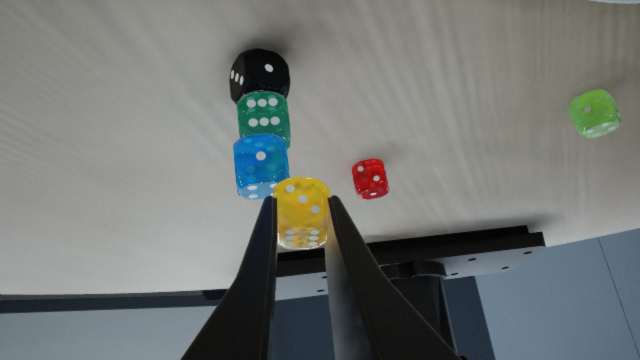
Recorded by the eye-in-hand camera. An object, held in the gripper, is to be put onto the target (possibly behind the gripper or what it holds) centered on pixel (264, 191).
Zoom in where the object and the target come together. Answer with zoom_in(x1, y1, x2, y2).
zoom_in(140, 50, 380, 290)
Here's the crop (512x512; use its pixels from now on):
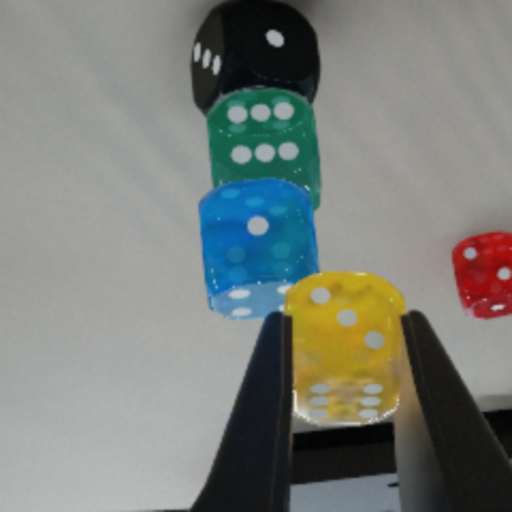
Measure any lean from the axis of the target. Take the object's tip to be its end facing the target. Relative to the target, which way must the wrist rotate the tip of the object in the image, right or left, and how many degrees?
Left, 5 degrees
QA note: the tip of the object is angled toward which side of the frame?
Right
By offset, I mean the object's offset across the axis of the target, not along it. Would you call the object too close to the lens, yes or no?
Yes
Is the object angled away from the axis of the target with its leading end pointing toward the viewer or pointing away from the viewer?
away
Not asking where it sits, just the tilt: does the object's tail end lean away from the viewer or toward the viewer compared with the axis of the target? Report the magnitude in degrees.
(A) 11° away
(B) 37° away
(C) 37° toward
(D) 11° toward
D
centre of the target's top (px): [264, 301]
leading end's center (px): [341, 299]
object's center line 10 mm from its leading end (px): [344, 371]
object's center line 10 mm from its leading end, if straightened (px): [352, 377]
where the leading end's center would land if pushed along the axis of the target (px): [339, 282]
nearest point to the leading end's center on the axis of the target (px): [266, 318]
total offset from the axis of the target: 9.9 mm
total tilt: 12°
